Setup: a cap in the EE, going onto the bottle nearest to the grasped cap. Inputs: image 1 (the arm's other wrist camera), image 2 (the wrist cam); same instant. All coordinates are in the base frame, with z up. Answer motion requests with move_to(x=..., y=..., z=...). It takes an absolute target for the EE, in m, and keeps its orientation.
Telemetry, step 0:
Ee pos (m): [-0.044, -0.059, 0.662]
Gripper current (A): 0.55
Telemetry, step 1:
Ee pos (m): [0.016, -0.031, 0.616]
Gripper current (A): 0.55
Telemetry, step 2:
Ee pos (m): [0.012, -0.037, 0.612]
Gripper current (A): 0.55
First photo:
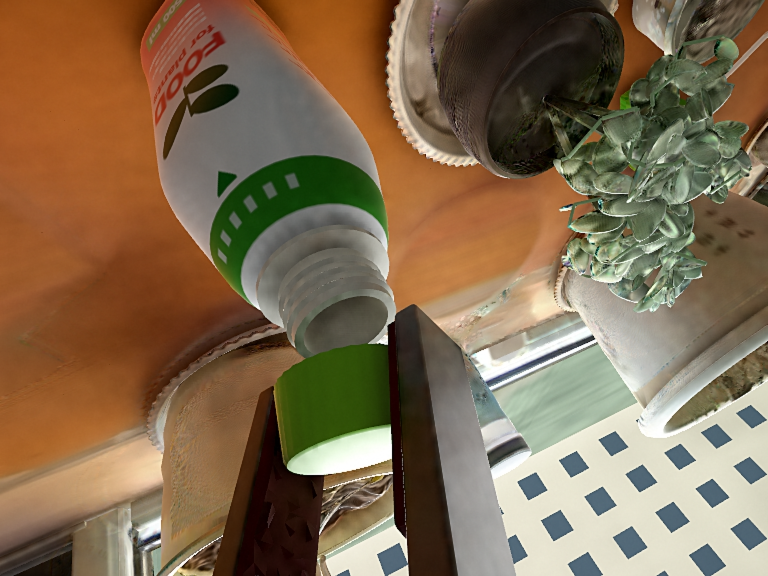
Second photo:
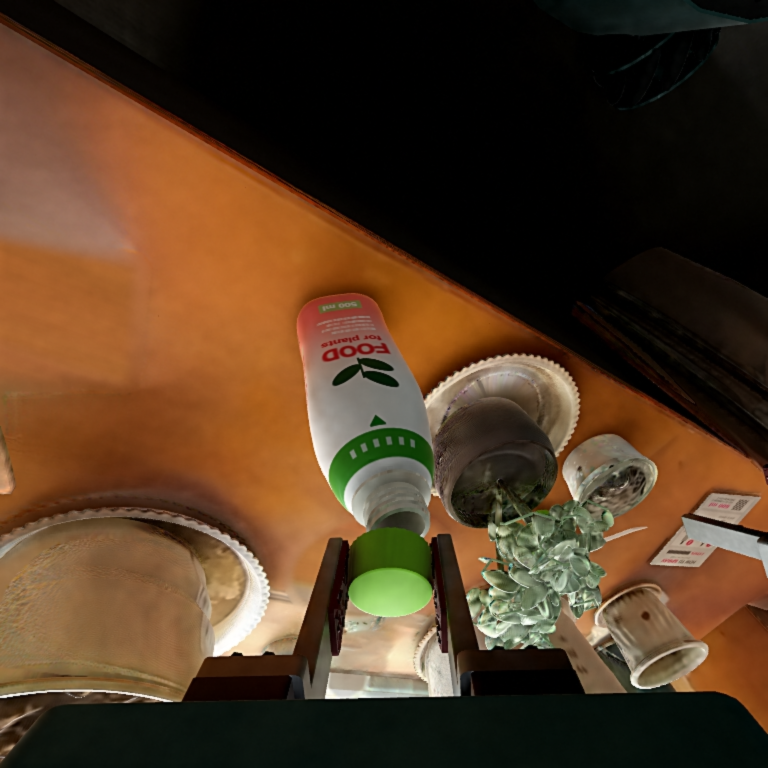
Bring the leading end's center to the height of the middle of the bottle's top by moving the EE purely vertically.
move_to(x=0.012, y=-0.037, z=0.603)

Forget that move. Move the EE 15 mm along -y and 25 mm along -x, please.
move_to(x=-0.013, y=-0.052, z=0.612)
